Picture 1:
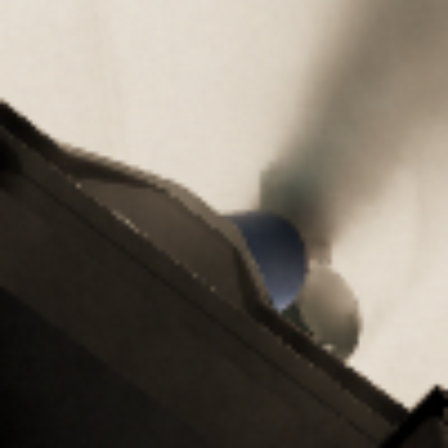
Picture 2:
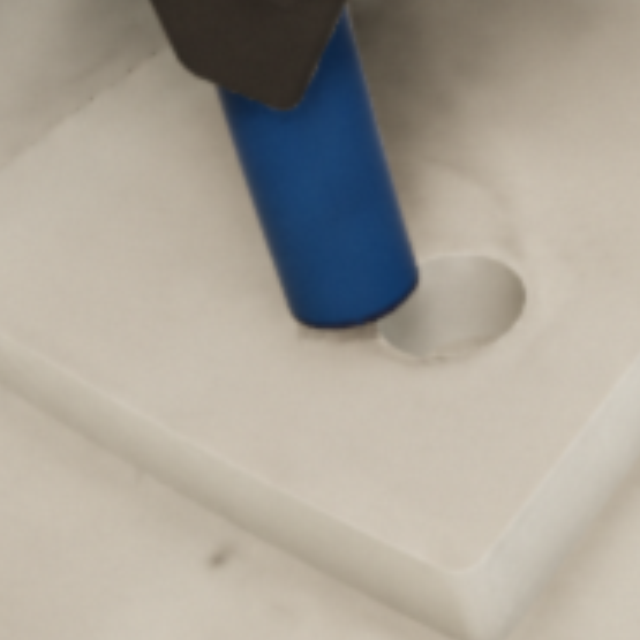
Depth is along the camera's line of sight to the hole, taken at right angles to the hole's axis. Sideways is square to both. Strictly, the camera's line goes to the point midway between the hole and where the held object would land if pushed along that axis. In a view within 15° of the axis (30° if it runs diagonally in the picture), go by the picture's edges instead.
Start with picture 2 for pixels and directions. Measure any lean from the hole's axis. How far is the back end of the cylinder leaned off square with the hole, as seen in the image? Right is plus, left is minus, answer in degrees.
-2°
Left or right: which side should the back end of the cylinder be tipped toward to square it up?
Right
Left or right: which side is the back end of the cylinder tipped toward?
Left
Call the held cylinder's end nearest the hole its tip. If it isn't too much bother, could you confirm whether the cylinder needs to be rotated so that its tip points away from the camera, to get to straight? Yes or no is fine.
Yes
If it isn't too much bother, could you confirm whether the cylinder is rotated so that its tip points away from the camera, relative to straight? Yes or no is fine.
No
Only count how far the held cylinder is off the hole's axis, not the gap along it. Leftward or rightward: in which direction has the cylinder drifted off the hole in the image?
Leftward
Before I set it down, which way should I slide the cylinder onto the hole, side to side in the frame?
Right
